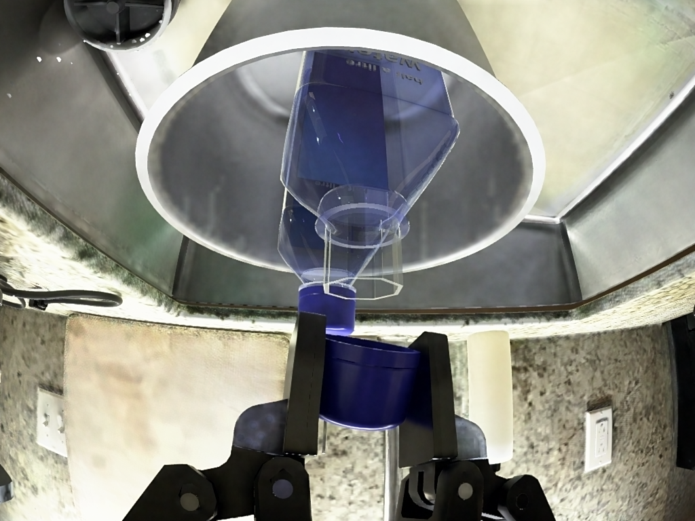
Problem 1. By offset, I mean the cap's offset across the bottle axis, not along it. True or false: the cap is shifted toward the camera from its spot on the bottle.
True
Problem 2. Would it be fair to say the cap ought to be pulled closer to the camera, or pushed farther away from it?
pushed
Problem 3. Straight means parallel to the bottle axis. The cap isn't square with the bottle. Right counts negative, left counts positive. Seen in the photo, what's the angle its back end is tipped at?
10°
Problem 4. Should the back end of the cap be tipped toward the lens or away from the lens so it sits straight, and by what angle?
Toward the lens, 12°
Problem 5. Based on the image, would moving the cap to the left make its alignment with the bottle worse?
No
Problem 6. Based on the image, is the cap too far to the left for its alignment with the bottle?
No
